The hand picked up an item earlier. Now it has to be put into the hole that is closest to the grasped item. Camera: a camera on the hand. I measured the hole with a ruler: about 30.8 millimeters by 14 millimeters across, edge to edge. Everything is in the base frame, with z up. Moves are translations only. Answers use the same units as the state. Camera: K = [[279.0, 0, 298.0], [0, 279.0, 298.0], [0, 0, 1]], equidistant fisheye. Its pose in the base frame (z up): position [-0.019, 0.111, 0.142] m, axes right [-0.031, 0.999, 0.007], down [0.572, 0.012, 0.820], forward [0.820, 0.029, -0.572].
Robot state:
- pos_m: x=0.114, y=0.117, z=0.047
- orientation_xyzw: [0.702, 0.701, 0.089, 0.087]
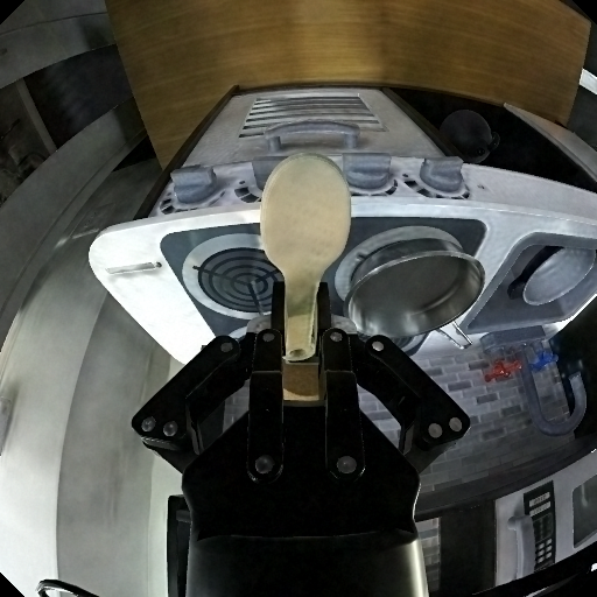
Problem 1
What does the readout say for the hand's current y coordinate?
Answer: 0.117
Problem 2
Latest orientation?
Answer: [0.702, 0.701, 0.089, 0.087]
